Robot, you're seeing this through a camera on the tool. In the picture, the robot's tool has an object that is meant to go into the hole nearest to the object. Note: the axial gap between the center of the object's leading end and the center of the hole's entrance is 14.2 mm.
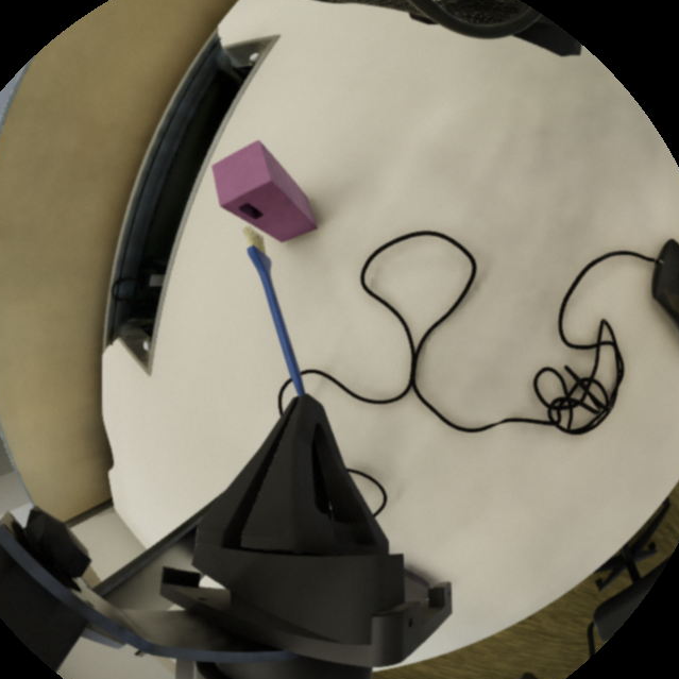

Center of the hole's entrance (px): (251, 211)
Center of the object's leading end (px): (252, 232)
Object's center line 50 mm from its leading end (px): (273, 304)
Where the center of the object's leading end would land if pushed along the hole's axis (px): (247, 213)
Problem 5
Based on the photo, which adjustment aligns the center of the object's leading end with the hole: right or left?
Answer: Right
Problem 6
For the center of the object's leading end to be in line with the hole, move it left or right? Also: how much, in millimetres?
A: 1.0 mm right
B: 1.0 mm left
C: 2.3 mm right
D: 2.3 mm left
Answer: C
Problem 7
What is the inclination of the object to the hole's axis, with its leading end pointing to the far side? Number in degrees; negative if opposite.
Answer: 14
